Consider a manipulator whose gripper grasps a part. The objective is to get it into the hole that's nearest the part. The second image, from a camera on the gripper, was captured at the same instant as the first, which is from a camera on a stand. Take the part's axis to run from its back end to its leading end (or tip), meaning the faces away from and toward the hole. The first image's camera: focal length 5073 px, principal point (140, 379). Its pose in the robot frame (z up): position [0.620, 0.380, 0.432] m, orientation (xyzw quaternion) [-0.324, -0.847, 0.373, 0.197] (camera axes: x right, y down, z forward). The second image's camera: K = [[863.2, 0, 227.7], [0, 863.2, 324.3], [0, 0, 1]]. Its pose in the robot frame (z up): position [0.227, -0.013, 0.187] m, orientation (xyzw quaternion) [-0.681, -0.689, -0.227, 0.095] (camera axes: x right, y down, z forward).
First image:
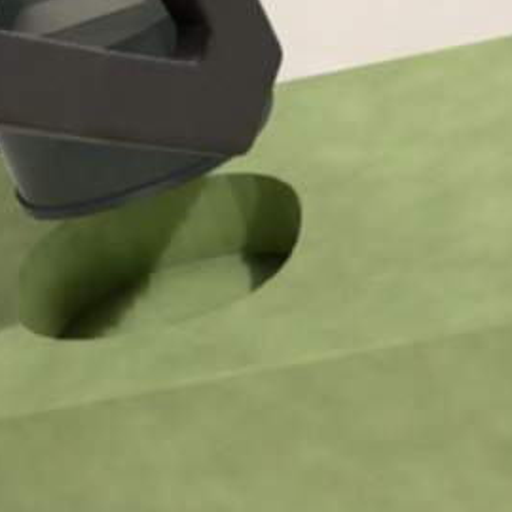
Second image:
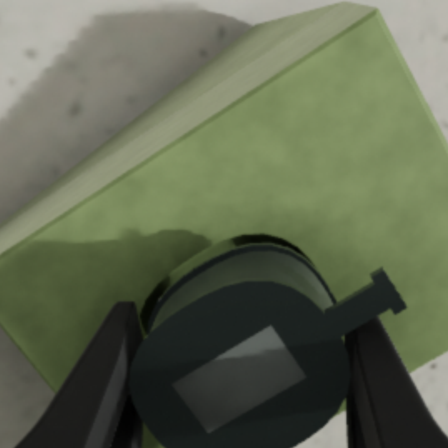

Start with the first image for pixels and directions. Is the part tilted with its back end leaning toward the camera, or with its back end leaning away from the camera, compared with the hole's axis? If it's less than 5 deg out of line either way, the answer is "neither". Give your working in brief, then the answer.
If it were straight, the part would be seen about 60° from end-on
It's seen about 67° from end-on
Its back end leans 67 - 60 = 7° away from the camera, so its leading end points toward the camera
Answer: away

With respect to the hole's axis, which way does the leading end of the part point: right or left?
right

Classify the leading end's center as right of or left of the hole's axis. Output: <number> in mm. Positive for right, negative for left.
3.5
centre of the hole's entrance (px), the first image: (157, 255)
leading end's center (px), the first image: (147, 149)
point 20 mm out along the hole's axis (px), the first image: (105, 121)
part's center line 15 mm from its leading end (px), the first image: (98, 44)
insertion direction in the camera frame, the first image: [0.31, 0.79, 0.53]
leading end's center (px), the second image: (244, 330)
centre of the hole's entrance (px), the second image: (236, 325)
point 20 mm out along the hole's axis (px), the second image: (247, 371)
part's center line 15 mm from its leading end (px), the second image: (240, 366)
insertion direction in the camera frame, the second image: [-0.08, -0.39, 0.92]
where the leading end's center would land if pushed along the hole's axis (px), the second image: (237, 303)
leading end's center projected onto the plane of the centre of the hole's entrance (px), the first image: (179, 234)

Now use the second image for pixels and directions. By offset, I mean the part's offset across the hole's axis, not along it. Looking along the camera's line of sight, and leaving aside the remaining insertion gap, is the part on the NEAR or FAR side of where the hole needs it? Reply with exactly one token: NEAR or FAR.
NEAR

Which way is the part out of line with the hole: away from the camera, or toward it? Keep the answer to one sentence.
It is out of line toward the camera.
